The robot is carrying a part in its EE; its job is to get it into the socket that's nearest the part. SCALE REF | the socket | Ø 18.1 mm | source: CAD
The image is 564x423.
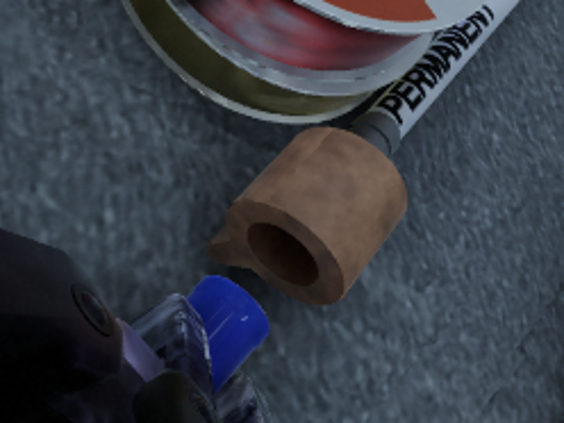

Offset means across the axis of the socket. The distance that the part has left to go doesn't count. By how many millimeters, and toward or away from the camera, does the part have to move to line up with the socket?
1.7 mm toward the camera.
